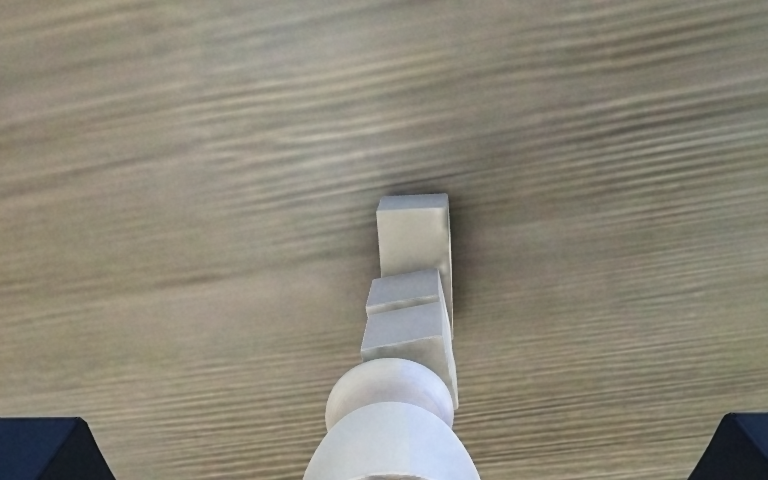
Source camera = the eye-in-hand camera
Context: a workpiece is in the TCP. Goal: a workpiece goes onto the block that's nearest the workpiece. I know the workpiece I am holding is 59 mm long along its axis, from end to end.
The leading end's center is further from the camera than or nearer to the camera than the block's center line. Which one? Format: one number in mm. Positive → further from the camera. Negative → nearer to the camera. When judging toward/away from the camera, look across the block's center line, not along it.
2.6
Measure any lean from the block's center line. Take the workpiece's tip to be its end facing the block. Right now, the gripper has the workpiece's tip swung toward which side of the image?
Left
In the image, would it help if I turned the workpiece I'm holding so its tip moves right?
Yes
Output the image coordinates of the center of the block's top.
[409, 381]
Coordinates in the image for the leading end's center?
[389, 413]
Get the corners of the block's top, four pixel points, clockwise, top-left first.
[358, 351], [442, 336], [460, 411], [378, 424]
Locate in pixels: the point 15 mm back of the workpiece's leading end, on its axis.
[390, 442]
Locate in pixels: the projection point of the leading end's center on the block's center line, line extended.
[408, 408]
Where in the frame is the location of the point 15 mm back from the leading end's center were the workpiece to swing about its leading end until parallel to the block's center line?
[386, 442]
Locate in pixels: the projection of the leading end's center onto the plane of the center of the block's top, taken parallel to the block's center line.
[392, 387]
